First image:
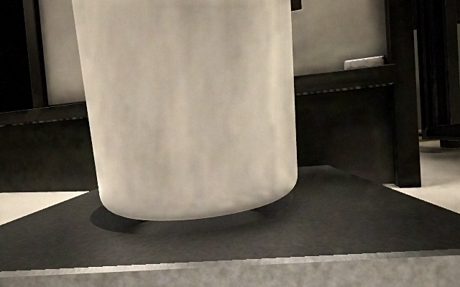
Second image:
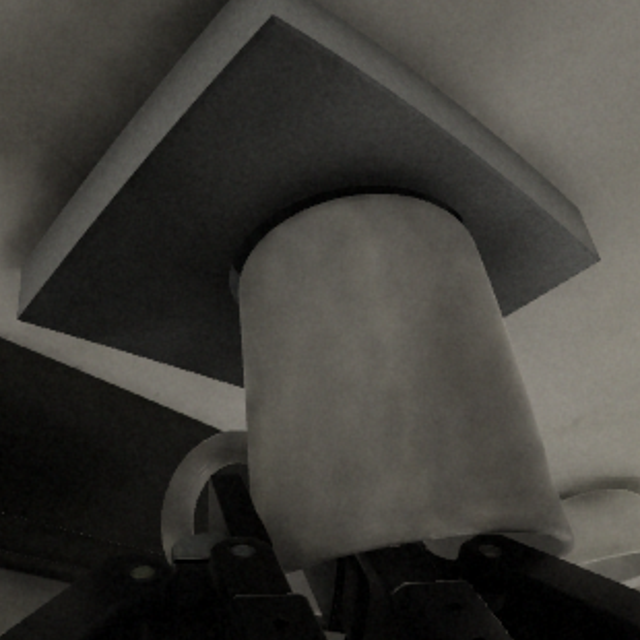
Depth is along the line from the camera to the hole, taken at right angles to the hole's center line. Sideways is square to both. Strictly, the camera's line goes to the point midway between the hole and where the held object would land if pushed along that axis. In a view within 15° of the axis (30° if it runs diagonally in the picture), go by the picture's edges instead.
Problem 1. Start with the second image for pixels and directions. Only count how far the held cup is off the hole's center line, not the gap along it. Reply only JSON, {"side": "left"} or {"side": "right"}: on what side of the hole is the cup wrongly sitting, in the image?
{"side": "right"}
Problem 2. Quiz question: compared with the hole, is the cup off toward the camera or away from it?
Toward it
